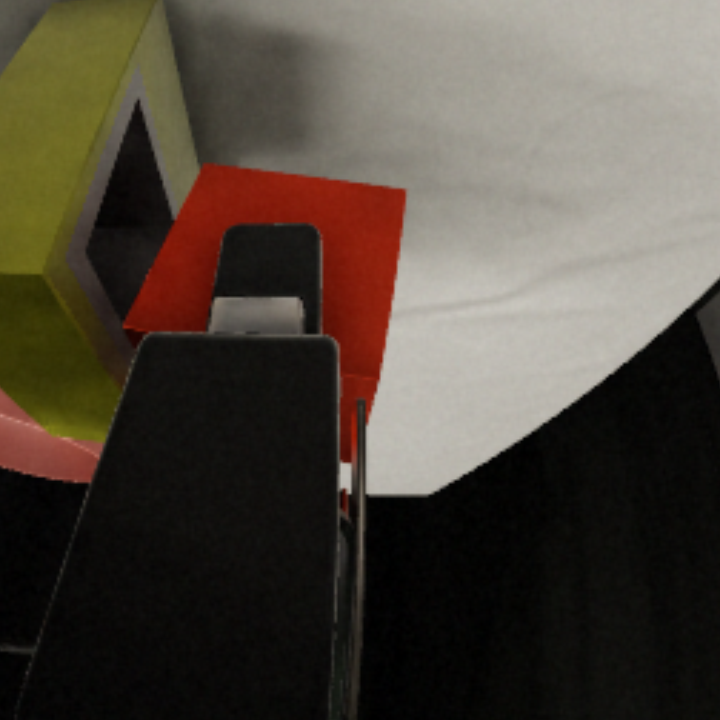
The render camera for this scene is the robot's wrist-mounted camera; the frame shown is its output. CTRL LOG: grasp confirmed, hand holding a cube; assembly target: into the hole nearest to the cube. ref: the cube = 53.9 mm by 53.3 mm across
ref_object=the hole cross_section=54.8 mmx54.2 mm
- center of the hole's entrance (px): (141, 236)
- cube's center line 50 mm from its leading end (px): (368, 333)
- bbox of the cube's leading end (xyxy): [120, 161, 227, 422]
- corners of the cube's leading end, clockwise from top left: (203, 161), (227, 281), (171, 422), (120, 326)
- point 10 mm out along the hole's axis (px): (176, 236)
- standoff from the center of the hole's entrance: 11.6 mm
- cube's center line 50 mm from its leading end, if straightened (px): (370, 298)
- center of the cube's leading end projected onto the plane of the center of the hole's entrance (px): (145, 298)

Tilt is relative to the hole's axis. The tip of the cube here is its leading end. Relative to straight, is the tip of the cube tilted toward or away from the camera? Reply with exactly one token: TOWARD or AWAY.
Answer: AWAY

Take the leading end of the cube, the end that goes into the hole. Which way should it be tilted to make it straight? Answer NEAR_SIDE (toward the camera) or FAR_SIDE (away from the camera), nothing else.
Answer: NEAR_SIDE

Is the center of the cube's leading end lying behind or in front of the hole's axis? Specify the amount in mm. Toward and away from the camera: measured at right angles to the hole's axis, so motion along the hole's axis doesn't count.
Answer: Unclear from this view: probably between 2.0 mm behind and 13.0 mm behind. I'd look again from closer, or from another side.

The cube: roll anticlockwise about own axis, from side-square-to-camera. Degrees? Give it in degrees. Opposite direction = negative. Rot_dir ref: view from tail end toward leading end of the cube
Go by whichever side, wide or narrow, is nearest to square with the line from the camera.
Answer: -31

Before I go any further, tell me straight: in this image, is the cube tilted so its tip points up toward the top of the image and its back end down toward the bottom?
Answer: Yes

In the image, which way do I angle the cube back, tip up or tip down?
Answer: Tip down
